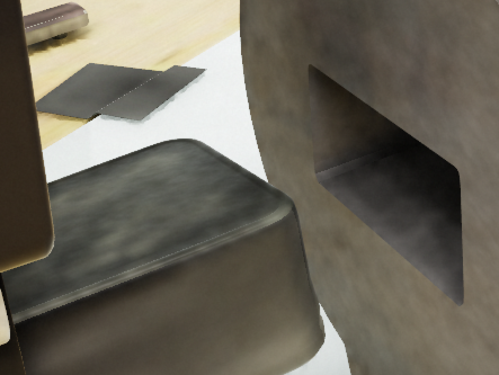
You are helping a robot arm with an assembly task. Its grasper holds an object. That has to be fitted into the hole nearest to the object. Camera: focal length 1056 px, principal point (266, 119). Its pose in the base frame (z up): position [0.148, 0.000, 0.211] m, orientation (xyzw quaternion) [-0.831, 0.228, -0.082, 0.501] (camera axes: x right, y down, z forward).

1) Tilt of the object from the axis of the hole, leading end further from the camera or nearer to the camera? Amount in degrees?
further, 1 deg

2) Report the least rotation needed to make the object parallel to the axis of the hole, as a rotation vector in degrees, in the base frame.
[0, 1, -1]
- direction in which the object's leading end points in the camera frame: [0.87, -0.32, 0.38]
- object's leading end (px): (262, 229)

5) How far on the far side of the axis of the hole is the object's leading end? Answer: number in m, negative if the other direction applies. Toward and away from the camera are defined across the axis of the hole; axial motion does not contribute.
0.0007
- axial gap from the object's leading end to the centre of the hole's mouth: 0.0268 m
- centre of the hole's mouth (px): (379, 176)

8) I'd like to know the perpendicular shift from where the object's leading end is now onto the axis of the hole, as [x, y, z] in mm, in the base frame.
[0.0, 0.4, 1.7]

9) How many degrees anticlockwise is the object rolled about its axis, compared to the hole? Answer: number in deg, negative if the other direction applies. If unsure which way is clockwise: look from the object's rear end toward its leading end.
10

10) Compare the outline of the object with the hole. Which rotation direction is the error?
Counterclockwise

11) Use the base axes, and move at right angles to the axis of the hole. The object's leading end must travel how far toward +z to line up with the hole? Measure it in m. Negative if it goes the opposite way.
0.0017
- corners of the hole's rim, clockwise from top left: (305, 60), (462, 172), (463, 310), (315, 179)
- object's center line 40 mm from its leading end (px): (64, 310)
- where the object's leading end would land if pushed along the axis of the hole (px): (380, 184)
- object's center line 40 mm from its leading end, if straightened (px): (62, 305)
